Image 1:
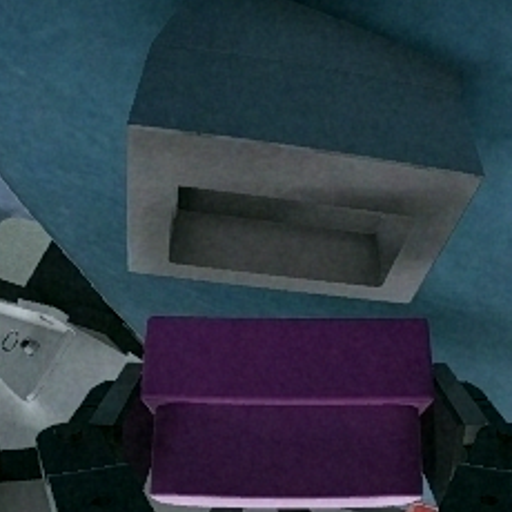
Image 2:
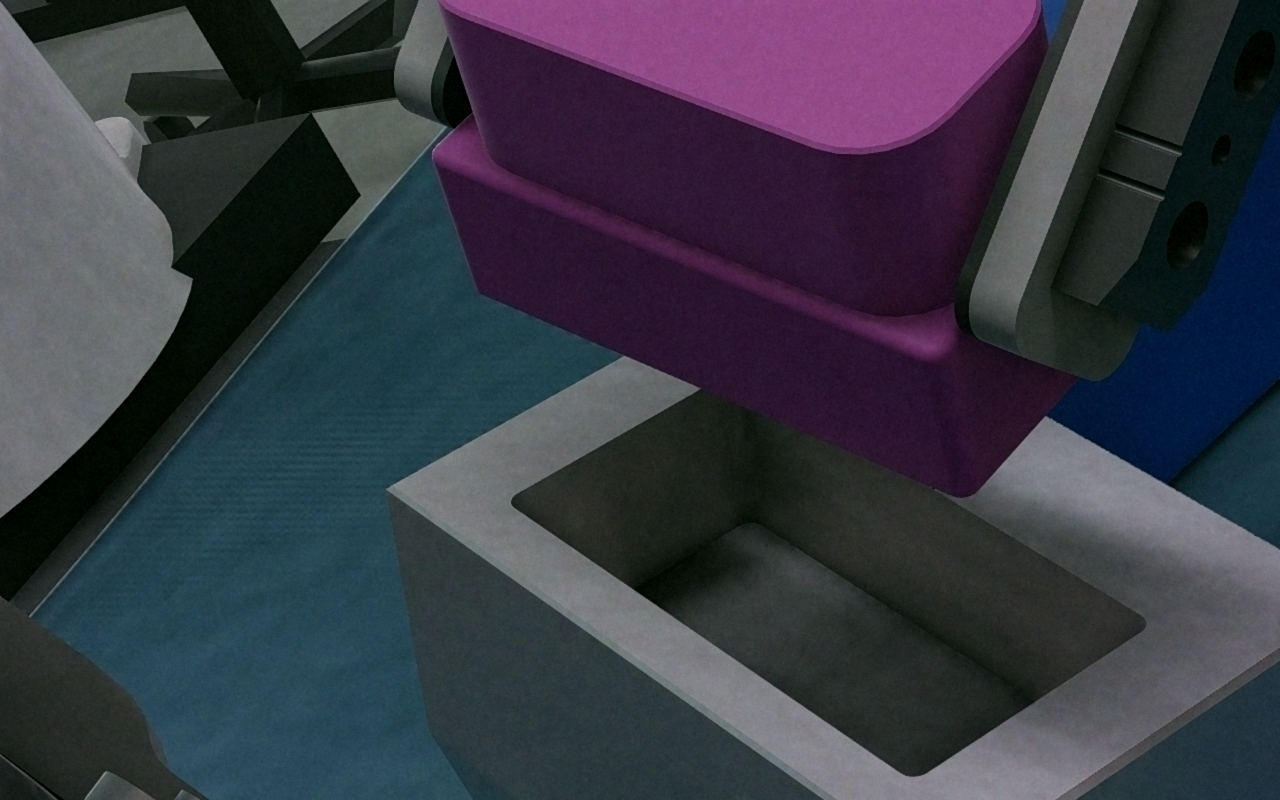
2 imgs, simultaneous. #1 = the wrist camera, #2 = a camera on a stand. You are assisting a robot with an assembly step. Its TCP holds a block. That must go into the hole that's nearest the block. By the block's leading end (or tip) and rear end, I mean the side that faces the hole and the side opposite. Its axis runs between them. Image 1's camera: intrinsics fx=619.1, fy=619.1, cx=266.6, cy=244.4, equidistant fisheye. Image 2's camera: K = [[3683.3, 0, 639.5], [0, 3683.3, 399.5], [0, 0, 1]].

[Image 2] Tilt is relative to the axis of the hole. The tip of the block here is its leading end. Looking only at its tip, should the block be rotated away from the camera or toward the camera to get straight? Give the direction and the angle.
Toward the camera, 8.4°
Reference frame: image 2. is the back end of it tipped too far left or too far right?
left
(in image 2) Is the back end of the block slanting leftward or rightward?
It slants leftward.
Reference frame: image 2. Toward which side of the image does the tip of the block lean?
Right
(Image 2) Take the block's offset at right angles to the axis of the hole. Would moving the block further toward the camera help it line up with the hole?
Yes
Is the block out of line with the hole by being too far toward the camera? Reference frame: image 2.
No
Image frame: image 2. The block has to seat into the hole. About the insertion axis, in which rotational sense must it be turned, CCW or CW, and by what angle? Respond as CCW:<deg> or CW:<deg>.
CW:9.6
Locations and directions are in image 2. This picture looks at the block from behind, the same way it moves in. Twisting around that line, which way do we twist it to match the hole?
Clockwise.
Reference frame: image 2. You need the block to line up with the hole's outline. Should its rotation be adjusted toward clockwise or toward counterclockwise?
It should be adjusted toward clockwise.
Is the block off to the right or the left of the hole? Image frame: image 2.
It's off to the right.
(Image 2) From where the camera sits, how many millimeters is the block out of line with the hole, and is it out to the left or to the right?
1 mm, to the right
